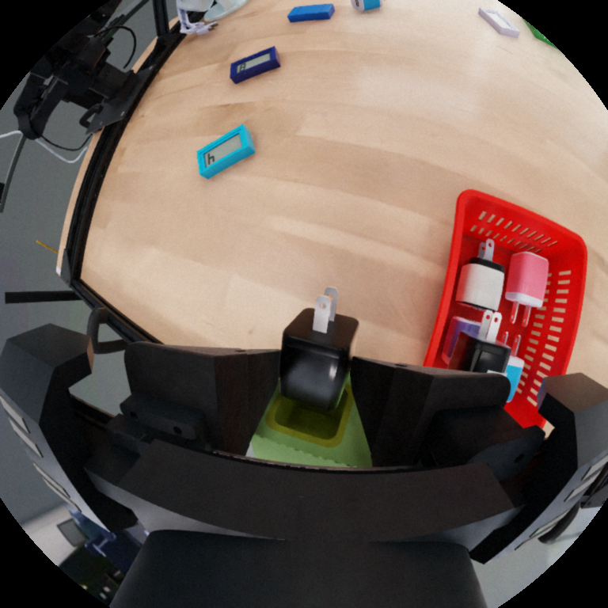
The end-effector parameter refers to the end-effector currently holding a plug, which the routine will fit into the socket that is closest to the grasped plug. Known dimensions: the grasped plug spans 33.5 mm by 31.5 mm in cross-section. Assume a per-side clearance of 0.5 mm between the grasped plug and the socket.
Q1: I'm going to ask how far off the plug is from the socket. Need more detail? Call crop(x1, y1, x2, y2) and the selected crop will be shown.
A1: crop(210, 230, 420, 440)
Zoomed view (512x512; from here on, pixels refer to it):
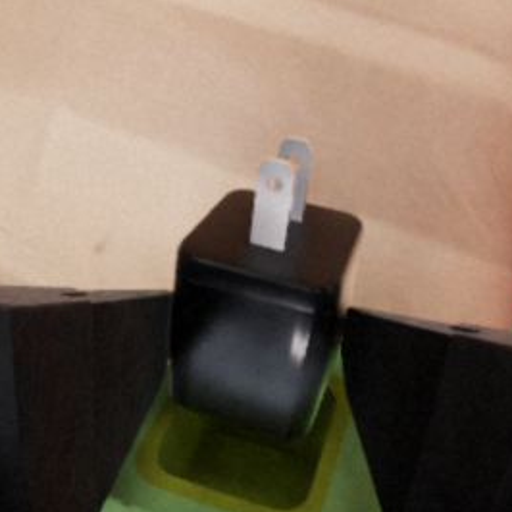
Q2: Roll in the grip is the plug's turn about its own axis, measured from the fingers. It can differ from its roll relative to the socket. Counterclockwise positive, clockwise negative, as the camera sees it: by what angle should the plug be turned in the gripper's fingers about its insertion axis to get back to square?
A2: 16°
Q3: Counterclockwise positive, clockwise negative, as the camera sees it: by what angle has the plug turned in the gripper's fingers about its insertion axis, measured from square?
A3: -16°
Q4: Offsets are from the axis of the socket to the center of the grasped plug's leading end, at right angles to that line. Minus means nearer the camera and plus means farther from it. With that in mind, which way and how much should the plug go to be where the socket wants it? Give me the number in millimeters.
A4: -11 mm
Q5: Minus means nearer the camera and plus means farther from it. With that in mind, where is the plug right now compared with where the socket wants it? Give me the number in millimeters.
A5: +11 mm
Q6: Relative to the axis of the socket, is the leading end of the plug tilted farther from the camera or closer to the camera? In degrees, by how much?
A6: Closer, 9°
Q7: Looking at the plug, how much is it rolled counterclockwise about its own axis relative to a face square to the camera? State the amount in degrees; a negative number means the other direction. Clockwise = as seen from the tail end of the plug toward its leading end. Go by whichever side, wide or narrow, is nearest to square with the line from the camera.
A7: -13
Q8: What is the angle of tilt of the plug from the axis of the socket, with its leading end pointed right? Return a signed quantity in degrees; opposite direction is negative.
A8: -2
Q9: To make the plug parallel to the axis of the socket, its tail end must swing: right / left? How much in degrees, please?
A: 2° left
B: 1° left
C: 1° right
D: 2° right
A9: A
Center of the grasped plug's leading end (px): [255, 383]
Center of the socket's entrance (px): [250, 427]
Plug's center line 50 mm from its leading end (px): [284, 178]
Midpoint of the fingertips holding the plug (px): [261, 312]
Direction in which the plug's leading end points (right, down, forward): [-0.08, 0.91, 0.40]
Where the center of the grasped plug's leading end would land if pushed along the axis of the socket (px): [254, 389]
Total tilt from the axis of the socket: 9°
